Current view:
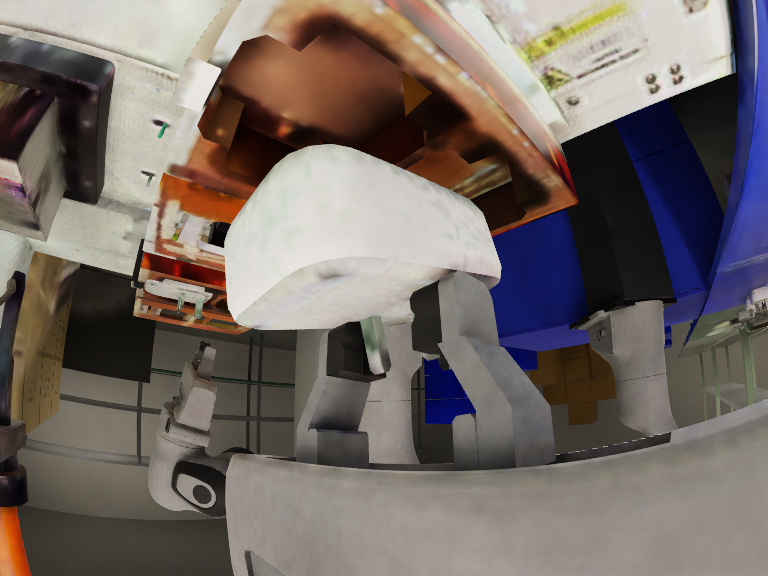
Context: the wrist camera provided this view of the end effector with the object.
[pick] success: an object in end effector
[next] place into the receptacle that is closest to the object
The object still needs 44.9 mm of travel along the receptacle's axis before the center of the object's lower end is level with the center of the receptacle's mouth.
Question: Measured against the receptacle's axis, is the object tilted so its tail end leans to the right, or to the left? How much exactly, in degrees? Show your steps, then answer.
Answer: Leading end at (360, 216)
50 mm back along its center line: (394, 372)
If it were straight, that would be at (358, 375)
The difference has a component of 36.1 px to the right
At about 3.52 px/mm, that's 36.1 / 3.52 = 10.3 mm
Its tail end leans asin(10.3 / 50) = 12° that way, so its leading end points to the left
Final answer: 12° right
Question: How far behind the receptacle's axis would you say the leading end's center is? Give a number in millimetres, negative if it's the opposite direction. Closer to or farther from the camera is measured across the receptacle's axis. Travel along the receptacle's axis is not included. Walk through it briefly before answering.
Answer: Leading end at (360, 216), receptacle at (309, 129)
Gap along the axis ≈ 44.9 mm
Pushed straight in, it lands at (363, 119)
Its miss has a component of 14.4 px toward the viewer
Scale that way ≈ 1.73 px/mm
Offset = 14.4 / 1.73 = 8.3 mm
Final answer: -8.3
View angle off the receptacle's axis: 46°
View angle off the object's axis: 62°
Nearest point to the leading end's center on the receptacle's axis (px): (296, 224)
